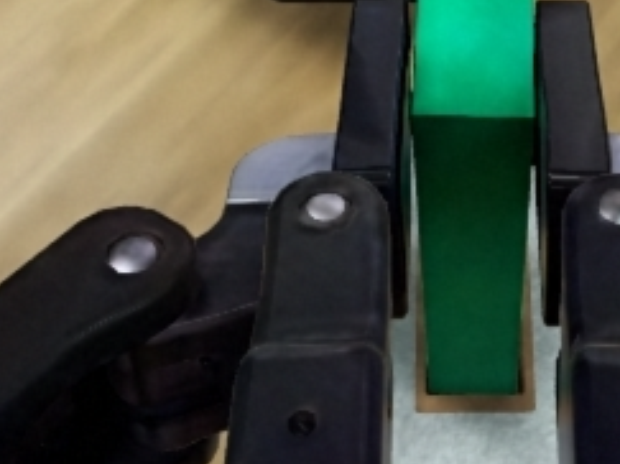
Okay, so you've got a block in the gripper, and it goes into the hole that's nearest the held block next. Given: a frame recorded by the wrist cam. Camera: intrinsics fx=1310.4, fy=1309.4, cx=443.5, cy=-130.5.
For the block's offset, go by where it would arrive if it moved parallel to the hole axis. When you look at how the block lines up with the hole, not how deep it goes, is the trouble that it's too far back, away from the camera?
No

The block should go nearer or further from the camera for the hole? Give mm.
Further, 1.7 mm.

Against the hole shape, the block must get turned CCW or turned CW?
CCW

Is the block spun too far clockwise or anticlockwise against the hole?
clockwise

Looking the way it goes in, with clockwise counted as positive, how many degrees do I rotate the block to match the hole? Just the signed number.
-2
